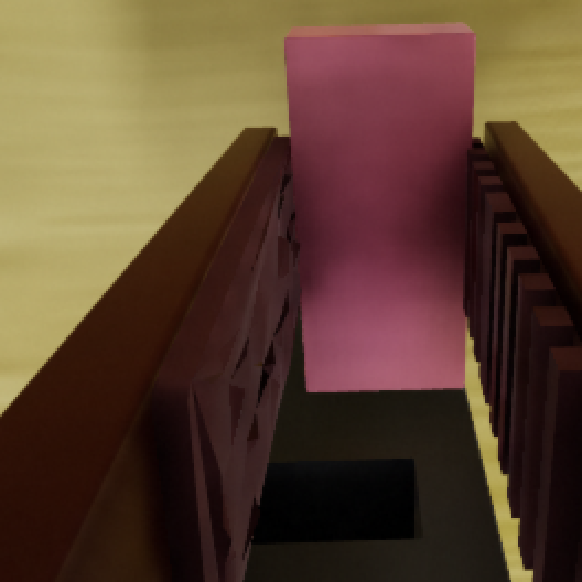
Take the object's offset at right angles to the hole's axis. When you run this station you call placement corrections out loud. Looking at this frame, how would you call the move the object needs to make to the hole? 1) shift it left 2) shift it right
1
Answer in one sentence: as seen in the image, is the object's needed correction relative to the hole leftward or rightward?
Its needed correction is leftward.
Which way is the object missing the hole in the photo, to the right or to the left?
It's missing it to the right.
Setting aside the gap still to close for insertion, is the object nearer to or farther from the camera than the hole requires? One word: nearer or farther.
farther
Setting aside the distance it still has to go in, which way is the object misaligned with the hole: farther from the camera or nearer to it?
Farther
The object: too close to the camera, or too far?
Too far
